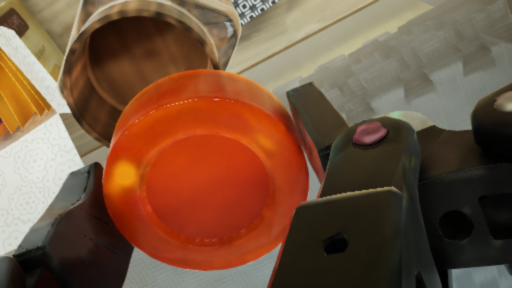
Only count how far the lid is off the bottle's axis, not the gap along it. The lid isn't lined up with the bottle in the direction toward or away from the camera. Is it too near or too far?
Too far

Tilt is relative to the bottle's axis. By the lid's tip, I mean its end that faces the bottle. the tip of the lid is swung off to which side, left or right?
right

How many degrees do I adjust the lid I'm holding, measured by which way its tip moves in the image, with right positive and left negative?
-3°

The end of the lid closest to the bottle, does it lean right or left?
It leans right.

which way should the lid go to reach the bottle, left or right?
left
